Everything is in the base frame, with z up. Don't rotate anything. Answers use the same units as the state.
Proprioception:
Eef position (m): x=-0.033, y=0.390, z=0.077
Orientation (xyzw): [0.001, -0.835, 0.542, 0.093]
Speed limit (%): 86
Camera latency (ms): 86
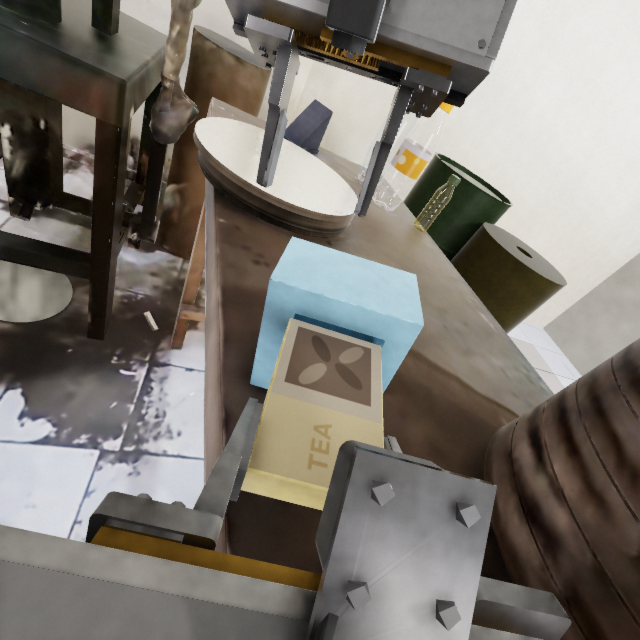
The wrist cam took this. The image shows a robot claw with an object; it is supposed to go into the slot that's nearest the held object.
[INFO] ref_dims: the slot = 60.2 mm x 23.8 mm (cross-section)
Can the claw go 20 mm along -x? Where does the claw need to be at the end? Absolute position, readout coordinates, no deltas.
x=-0.053, y=0.390, z=0.077
